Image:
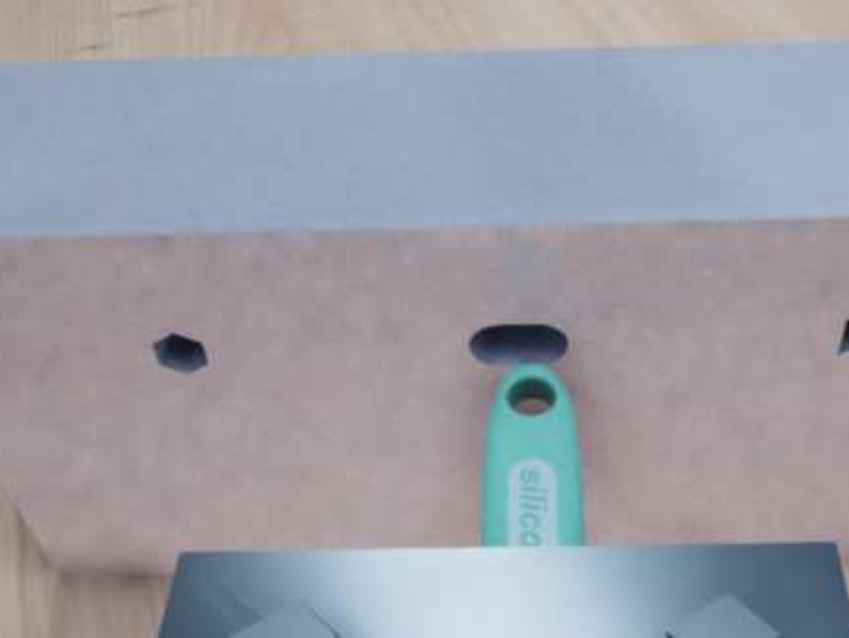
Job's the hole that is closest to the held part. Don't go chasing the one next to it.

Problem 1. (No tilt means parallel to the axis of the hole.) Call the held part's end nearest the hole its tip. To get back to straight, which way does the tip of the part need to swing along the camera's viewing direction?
Away from the camera

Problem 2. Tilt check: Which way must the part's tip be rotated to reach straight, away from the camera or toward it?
The tip must be rotated 5° away from the camera.

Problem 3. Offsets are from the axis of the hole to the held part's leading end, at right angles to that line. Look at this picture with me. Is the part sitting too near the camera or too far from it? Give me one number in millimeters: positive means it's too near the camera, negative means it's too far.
-2.7 mm

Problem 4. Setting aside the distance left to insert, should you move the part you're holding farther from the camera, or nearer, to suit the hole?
Nearer
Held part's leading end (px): (531,368)
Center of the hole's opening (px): (518,345)
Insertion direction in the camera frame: [-0.02, -0.73, 0.68]
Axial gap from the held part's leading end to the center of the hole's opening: 2.6 mm
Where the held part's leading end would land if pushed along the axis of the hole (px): (531,357)
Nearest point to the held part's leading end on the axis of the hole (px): (518,356)
